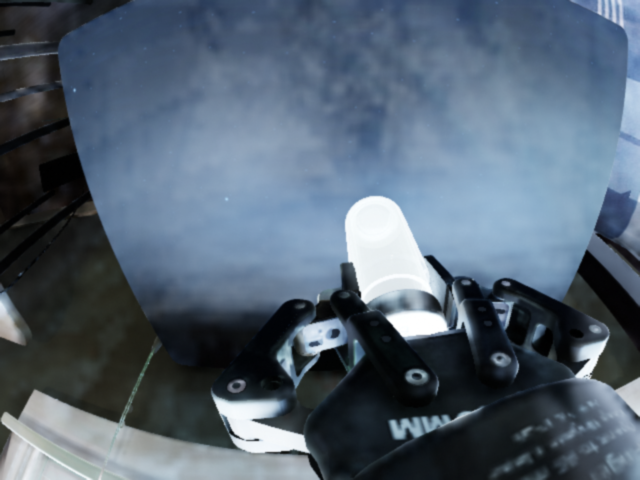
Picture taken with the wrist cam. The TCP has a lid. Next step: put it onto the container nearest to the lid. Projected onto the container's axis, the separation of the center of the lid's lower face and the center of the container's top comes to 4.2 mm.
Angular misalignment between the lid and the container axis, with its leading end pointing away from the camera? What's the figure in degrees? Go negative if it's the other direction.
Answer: -6.0
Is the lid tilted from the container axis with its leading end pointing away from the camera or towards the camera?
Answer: Towards
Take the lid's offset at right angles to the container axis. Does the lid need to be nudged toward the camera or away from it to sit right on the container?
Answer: Toward it
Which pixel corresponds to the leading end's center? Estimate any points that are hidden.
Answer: [398, 318]
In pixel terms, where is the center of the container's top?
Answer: [395, 303]
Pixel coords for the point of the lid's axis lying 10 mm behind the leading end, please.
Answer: [402, 334]
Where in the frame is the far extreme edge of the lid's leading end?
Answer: [403, 340]
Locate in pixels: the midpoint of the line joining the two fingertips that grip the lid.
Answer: [387, 274]
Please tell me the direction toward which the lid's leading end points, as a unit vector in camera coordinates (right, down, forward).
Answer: [-0.01, -0.60, 0.80]
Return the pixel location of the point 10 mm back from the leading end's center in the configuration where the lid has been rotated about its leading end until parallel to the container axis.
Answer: [401, 333]
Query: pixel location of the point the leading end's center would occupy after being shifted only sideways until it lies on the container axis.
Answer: [396, 309]
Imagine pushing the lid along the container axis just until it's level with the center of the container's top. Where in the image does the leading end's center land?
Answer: [397, 312]
